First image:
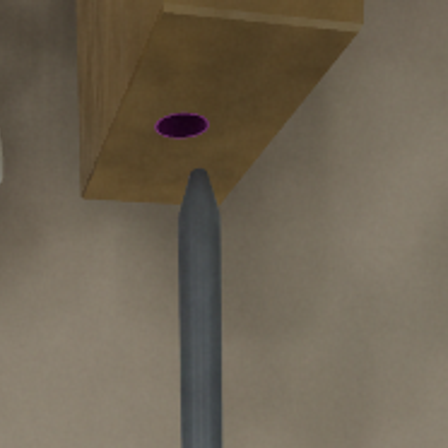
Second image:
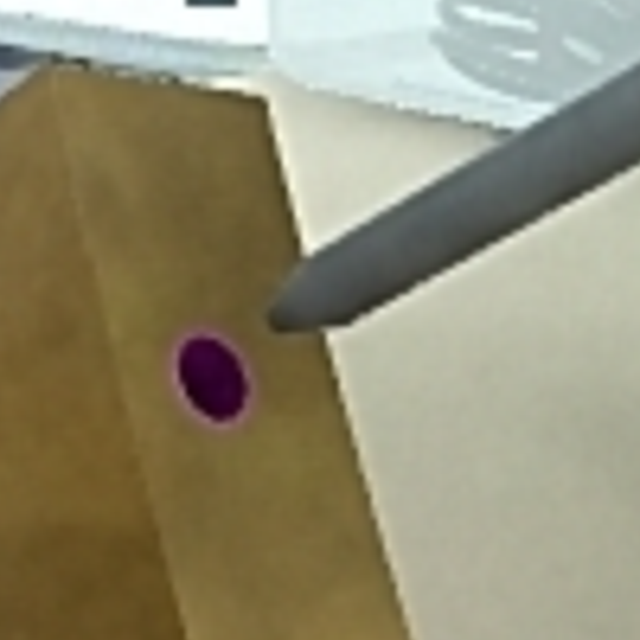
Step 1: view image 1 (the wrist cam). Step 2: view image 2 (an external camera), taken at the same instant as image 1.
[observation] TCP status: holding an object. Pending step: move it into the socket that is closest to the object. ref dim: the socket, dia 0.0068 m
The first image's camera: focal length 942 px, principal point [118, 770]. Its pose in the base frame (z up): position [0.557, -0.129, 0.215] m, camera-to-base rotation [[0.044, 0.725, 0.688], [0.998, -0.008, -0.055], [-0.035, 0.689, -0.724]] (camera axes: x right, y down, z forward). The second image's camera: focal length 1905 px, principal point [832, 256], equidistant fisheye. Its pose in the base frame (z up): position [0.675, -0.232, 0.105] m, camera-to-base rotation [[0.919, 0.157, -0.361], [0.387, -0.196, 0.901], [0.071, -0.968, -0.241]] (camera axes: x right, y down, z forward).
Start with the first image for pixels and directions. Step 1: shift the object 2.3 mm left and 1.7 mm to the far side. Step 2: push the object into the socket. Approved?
Yes. It's already straight, so go ahead.
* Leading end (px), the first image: [198, 170]
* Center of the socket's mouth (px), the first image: [181, 126]
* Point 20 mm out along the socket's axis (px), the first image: [182, 283]
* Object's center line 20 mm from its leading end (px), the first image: [200, 326]
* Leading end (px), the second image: [274, 321]
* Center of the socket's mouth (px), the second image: [212, 378]
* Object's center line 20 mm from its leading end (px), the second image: [463, 212]
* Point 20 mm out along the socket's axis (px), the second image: [392, 280]
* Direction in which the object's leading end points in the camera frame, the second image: [-0.81, 0.40, 0.42]
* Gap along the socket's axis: 6.3 mm
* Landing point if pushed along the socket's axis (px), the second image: [222, 350]
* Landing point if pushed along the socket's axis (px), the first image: [198, 119]
